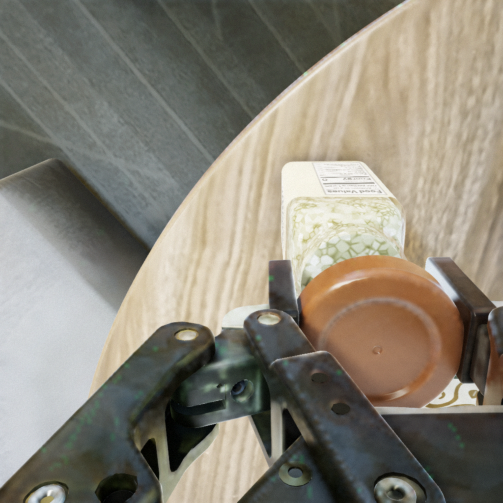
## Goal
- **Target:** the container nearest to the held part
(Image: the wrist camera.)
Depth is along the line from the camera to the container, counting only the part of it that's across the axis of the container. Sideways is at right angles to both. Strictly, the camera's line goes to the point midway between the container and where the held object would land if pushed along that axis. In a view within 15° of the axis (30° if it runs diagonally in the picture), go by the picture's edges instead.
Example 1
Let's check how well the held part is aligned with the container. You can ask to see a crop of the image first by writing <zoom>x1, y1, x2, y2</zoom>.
<zoom>243, 210, 503, 470</zoom>
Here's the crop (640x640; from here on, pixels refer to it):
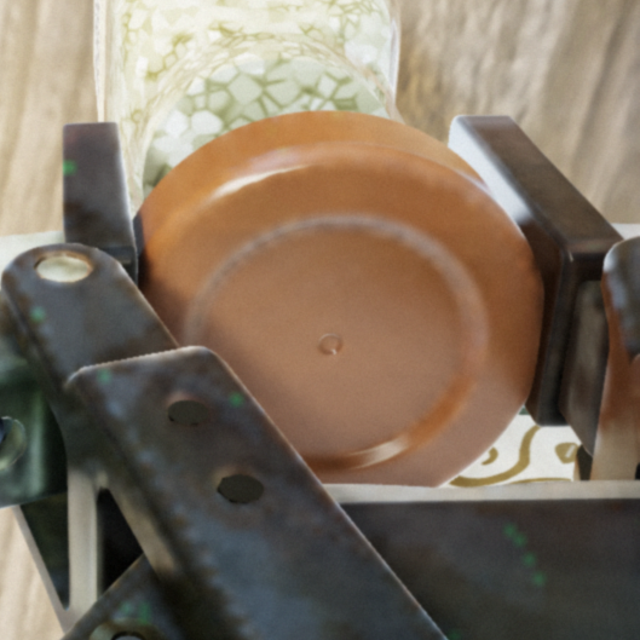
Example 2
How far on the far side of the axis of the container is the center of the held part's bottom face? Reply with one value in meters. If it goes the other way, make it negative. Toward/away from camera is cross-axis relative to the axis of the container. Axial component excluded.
0.0022
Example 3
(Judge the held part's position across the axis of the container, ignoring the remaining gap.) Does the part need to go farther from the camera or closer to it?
Closer to the camera, by 2.2 mm.
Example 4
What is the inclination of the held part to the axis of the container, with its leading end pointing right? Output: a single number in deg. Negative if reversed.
0
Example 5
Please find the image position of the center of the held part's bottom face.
[312, 294]
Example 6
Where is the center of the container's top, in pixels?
[273, 184]
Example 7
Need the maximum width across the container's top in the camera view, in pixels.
287 px
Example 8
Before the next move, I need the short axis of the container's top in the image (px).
253 px
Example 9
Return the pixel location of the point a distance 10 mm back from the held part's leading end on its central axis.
[329, 340]
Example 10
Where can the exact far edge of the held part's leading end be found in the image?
[373, 453]
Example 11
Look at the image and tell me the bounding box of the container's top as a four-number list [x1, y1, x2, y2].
[132, 52, 416, 308]
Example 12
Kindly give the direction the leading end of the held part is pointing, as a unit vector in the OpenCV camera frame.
[0.03, -0.34, 0.94]
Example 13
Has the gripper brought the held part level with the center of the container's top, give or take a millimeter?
no
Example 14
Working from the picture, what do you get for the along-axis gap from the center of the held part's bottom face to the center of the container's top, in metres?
0.0255 m
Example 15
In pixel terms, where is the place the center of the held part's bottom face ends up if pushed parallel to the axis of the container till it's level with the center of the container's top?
[276, 199]
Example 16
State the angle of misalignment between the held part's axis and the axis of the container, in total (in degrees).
1°
